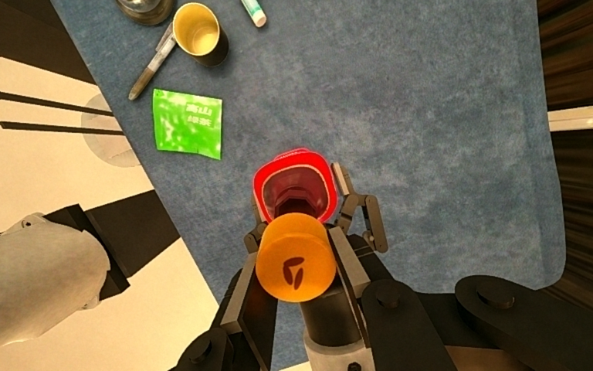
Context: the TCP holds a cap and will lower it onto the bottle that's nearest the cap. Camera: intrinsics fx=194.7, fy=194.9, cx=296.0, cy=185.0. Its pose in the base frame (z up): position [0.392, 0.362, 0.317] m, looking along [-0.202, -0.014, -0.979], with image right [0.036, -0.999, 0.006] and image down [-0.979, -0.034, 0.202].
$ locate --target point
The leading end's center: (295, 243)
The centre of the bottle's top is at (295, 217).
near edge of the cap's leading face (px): (295, 212)
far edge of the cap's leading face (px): (295, 272)
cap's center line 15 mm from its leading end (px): (295, 265)
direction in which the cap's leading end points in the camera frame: [-0.02, -0.27, 0.96]
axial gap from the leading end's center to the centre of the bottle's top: 18.7 mm
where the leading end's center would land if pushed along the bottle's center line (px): (295, 226)
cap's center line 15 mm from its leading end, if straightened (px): (295, 263)

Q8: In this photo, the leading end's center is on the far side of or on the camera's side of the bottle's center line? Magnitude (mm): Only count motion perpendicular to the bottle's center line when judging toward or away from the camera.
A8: far side, 5.5 mm

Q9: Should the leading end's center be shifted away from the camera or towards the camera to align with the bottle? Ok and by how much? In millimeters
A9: towards, 5.5 mm

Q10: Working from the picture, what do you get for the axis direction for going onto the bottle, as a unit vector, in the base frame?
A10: [0.00, 0.00, -1.00]

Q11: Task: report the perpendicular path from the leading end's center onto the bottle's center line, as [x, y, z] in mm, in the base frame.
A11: [5.5, -0.1, 0.0]

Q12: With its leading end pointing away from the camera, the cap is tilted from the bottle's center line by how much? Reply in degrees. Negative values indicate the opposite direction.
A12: -4

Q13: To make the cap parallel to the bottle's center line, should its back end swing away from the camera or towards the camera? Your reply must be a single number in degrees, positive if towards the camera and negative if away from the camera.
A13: 4

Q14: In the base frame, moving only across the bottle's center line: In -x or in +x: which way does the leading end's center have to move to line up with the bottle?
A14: +x
